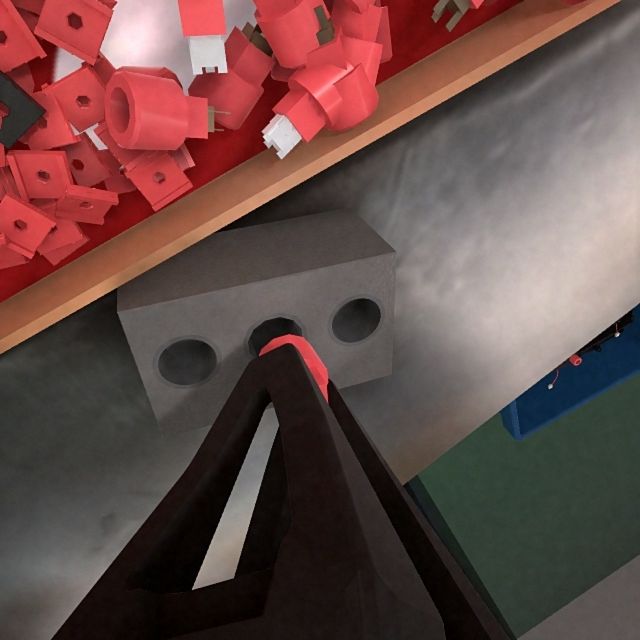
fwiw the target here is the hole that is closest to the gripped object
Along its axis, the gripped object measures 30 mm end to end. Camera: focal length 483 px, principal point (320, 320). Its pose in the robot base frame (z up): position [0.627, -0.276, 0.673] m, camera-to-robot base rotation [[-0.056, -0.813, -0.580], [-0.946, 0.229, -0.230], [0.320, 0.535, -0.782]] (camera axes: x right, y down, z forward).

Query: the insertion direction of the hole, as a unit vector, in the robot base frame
[0.00, 0.00, -1.00]

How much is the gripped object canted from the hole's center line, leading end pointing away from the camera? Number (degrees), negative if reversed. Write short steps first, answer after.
If it were straight, the gripped object would be seen about 41° from end-on
It's seen about 39° from end-on
Its tail end leans 41 - 39 = 2° closer to the camera, so its leading end points farther from the camera
Final answer: 2

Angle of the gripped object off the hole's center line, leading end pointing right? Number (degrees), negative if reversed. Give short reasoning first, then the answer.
Leading end at (283, 358)
10 mm back along its center line: (295, 377)
If it were straight, that would be at (293, 380)
The difference has a component of 2.7 px right
At about 3.62 px/mm, that's 2.7 / 3.62 = 0.7 mm
Its tail end leans asin(0.7 / 10) = 4° that way, so its leading end points left
Final answer: -4

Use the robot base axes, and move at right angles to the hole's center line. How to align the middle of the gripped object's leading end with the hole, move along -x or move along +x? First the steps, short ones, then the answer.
Move right ≈ -0.1 mm, along [0.21, -0.98, 0.00]
Move farther from the camera ≈ 4.0 mm, along [-0.98, -0.21, 0.00]
x: -0.1 × 0.21 + 4.0 × -0.98 = -3.9 mm
Final answer: -x

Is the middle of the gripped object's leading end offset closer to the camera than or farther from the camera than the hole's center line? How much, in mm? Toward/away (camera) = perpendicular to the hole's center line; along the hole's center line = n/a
Closer, 4.0 mm

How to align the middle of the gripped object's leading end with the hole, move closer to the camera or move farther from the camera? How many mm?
Farther, 4.0 mm

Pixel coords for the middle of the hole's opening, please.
(275, 341)

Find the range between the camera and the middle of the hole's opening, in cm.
15.6 cm

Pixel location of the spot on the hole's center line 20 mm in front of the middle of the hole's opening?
(293, 380)

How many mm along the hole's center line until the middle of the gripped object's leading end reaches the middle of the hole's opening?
14.1 mm

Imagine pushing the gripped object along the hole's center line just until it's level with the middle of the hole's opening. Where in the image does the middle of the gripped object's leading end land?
(272, 331)

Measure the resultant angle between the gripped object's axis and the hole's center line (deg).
5°
